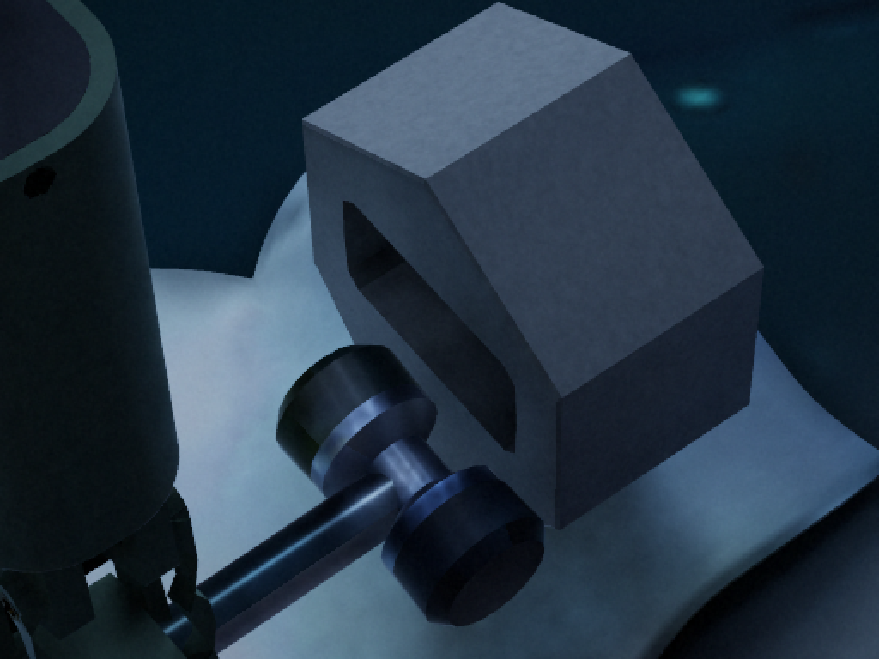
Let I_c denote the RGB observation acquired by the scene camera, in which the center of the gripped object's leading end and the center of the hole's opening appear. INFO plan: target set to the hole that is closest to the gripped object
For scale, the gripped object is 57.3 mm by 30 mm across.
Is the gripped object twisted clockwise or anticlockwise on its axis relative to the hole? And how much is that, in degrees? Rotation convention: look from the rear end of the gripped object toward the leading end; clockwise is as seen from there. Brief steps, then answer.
Across its leading end, its midline runs from (389, 354) to (550, 536)
Matched to the hole, that would run from (389, 358) to (551, 532)
So it's rolled about 3° clockwise
=> clockwise, 3°

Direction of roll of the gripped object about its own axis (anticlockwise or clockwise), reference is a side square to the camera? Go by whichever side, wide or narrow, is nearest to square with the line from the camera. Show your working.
Across its leading end, its midline runs from (389, 354) to (550, 536)
Square to the camera, that would run from (395, 334) to (542, 553)
So it's rolled about 24° anticlockwise
=> anticlockwise

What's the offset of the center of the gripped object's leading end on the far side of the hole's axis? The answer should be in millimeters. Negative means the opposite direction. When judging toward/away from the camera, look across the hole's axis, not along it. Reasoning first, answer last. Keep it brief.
Leading end at (468, 443), hole at (428, 326)
Gap along the axis ≈ 7.0 mm
Pushed straight in, it lands at (496, 425)
Its miss has a component of 3.7 px nearer to the camera
Scale that way ≈ 1.61 px/mm
Offset = 3.7 / 1.61 = 2.3 mm
=> -2.3

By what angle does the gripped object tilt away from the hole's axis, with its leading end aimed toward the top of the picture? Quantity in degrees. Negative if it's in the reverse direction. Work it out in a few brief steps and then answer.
Leading end at (468, 443)
50 mm back along its center line: (267, 579)
If it were straight, that would be at (265, 575)
The difference has a component of 4.1 px toward the bottom of the picture
At about 5.1 px/mm, that's 4.1 / 5.1 = 0.8 mm
Its rear end leans asin(0.8 / 50) = 1° that way, so its leading end points toward the top of the picture
=> 1

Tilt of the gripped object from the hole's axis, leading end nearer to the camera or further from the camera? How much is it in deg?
nearer, 1°
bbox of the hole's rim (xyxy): [341, 190, 516, 463]
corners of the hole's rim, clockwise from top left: (341, 190), (516, 379), (516, 463), (347, 277)
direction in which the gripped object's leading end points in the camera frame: [0.79, -0.52, 0.32]
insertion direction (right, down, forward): [0.80, -0.50, 0.33]
